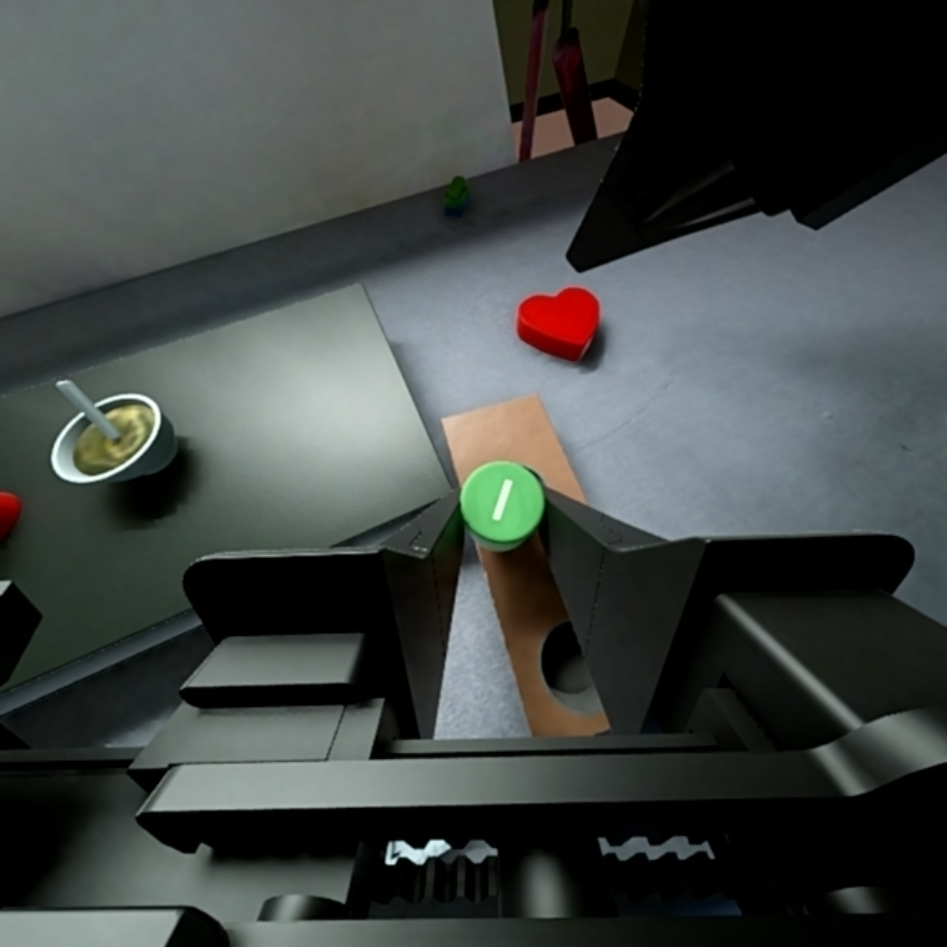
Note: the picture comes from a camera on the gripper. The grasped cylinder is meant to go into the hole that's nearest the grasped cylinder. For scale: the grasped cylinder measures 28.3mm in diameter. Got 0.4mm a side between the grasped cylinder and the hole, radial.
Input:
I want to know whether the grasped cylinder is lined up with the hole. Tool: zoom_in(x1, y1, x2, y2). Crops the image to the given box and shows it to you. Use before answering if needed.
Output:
zoom_in(390, 420, 600, 630)
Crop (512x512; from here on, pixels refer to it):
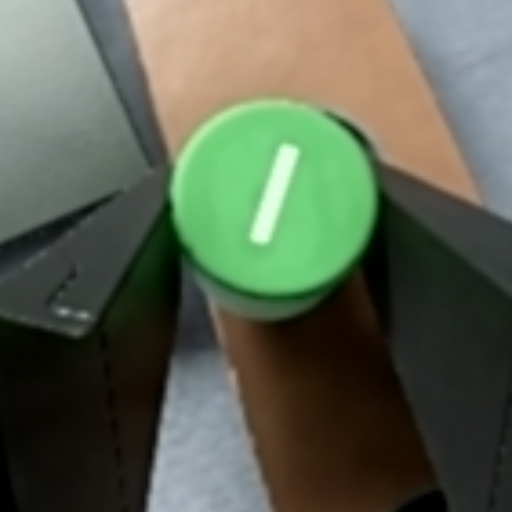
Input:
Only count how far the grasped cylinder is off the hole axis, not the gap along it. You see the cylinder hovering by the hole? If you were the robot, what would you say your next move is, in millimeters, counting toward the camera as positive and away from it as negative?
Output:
-15.9 mm
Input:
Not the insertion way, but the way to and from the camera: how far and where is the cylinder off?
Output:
15.9 mm too close to the camera
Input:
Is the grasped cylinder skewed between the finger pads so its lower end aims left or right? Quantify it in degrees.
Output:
0°
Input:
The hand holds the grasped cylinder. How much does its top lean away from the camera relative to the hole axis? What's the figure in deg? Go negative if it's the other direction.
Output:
-1
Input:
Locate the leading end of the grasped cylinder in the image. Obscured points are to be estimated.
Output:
(264, 236)
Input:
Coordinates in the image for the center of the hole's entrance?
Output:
(309, 178)
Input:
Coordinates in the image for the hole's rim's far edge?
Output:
(329, 113)
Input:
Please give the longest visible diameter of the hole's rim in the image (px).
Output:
152
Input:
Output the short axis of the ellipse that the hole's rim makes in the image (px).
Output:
141
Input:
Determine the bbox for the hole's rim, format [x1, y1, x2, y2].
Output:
[234, 110, 385, 252]
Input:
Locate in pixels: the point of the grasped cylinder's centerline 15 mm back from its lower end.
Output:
(269, 216)
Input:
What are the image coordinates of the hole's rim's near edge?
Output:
(288, 249)
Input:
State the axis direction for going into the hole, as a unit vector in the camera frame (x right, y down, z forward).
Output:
[0.03, 0.37, 0.93]
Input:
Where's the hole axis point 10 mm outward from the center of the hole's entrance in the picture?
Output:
(316, 161)
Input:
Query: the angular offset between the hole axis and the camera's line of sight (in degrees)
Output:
19
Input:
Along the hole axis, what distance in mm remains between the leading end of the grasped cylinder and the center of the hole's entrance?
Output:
9.0 mm
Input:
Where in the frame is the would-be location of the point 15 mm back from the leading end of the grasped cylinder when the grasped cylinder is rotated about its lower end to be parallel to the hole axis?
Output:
(269, 215)
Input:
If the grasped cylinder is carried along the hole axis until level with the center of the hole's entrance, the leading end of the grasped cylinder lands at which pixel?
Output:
(261, 247)
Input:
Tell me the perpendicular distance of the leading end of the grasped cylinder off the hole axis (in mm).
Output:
16.6
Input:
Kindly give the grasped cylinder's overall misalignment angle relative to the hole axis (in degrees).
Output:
1
